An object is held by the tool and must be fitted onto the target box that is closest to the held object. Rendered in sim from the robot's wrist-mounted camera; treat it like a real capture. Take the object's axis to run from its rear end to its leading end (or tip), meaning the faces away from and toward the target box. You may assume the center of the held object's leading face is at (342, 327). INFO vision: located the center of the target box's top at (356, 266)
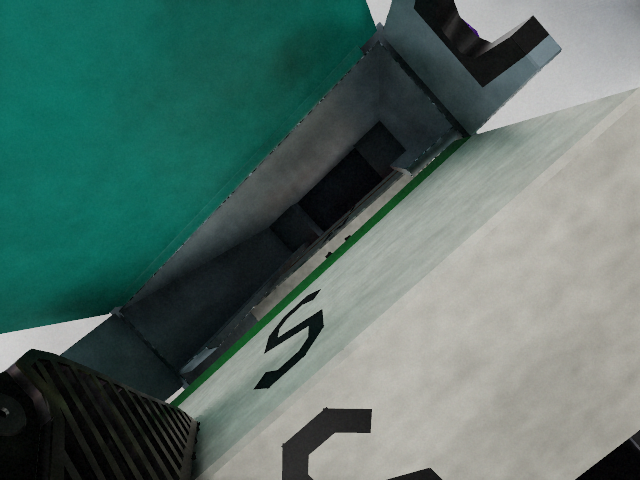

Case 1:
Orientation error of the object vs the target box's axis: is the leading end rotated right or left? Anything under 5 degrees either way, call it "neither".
left

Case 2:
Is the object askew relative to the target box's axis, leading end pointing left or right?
left

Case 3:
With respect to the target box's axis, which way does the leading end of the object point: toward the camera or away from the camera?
away

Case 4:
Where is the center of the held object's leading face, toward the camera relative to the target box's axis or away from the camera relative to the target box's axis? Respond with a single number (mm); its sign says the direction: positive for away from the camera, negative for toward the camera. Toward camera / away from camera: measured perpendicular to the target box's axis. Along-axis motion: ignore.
-1

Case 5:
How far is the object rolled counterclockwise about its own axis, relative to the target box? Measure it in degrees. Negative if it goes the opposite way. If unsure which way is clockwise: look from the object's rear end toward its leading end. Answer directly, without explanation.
0.3

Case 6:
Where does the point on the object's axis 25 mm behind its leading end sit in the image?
(349, 364)

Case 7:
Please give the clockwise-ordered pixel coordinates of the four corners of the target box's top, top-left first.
(247, 311), (430, 148), (487, 213), (296, 363)

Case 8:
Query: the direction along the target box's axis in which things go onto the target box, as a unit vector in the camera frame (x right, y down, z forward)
[0.17, -0.21, 0.96]

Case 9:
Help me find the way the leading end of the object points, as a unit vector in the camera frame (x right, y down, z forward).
[-0.02, -0.17, 0.99]

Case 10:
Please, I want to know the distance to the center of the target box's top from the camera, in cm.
19.8 cm

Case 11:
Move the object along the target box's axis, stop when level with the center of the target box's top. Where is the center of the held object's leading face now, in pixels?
(356, 265)

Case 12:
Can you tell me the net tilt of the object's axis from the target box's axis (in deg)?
11.1
